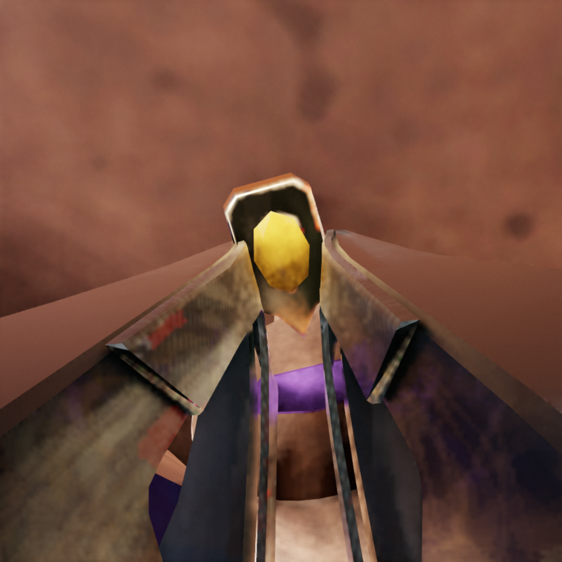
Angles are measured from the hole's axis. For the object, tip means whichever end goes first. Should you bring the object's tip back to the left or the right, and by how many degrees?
The right, 4.0°

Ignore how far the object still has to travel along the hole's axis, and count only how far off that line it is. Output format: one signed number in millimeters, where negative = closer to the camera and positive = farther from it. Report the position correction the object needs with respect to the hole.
-3.4

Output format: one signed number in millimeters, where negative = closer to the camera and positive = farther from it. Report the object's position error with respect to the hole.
3.4

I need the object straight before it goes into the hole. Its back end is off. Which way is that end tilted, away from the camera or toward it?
Away from the camera.

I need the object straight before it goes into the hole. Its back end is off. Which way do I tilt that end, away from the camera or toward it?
Toward the camera.
